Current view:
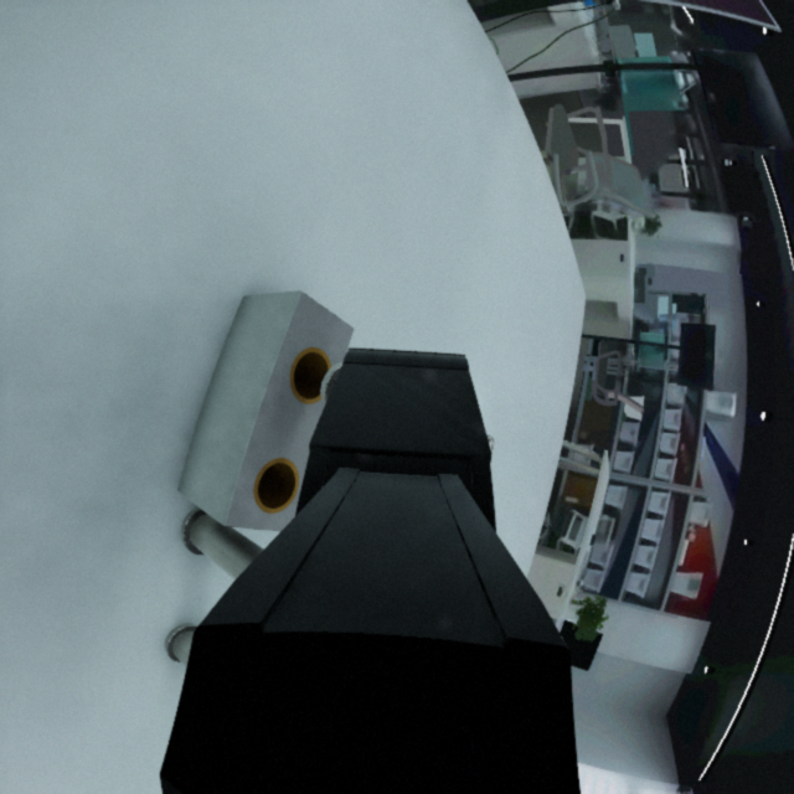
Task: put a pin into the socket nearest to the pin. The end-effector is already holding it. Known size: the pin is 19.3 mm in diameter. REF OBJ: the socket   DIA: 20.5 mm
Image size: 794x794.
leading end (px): (340, 385)
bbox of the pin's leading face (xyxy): [319, 360, 358, 408]
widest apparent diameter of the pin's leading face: 50 px
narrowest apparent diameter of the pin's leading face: 35 px
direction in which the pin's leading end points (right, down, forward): [-0.73, -0.35, 0.59]
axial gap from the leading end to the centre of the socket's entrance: 24 mm
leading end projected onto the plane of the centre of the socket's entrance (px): (298, 378)
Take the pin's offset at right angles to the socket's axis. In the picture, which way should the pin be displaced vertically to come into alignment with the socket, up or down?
Up
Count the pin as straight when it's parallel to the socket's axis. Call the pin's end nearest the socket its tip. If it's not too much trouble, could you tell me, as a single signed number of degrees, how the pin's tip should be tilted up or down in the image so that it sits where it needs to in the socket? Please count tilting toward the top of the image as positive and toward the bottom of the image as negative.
-13°
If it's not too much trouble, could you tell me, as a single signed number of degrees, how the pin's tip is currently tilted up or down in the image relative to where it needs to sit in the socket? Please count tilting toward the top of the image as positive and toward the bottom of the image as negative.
+13°
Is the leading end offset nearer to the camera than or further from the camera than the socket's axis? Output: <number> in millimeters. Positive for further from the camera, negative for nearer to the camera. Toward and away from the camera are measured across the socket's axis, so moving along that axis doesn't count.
-7
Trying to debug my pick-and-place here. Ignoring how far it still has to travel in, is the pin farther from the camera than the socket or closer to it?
Closer
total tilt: 13 degrees
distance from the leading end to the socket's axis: 8 mm
